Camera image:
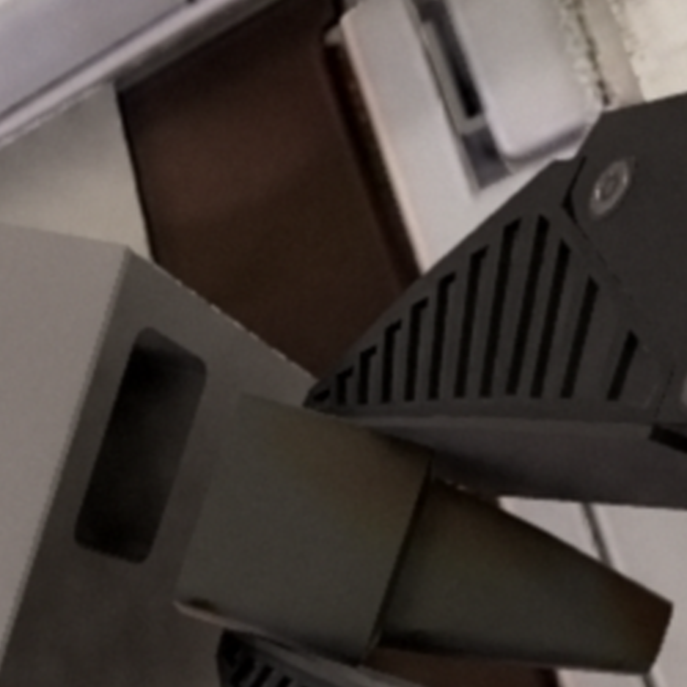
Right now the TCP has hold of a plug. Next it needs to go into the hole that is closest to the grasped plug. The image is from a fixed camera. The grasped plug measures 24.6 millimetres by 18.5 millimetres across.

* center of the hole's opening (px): [143, 451]
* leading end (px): [212, 506]
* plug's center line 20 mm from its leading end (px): [384, 558]
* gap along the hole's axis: 11 mm
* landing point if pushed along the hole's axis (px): [132, 483]
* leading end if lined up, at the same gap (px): [223, 472]
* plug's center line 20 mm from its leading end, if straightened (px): [376, 552]
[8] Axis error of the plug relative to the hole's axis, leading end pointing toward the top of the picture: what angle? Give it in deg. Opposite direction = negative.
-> 1.2
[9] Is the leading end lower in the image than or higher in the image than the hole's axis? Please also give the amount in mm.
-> 4 mm lower
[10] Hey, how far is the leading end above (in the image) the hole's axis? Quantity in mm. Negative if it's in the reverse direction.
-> -4
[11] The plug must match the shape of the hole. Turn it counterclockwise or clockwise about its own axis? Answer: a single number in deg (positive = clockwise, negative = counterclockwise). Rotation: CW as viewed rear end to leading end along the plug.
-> -5.1
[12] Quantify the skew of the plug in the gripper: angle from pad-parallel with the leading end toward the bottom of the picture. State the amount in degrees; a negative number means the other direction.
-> 1.1
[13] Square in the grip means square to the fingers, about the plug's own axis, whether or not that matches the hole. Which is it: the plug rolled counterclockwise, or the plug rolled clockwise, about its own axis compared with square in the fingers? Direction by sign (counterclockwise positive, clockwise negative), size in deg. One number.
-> -5.2
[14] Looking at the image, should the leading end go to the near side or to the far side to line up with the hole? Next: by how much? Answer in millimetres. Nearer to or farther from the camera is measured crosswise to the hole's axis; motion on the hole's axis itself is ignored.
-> 0 mm
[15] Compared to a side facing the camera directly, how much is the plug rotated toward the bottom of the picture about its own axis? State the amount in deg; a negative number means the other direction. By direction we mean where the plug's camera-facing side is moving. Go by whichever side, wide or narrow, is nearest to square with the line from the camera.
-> -7.8
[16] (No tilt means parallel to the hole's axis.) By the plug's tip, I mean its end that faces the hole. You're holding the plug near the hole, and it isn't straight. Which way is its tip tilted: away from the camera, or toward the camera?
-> toward
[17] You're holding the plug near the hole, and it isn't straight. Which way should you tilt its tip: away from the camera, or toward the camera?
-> away
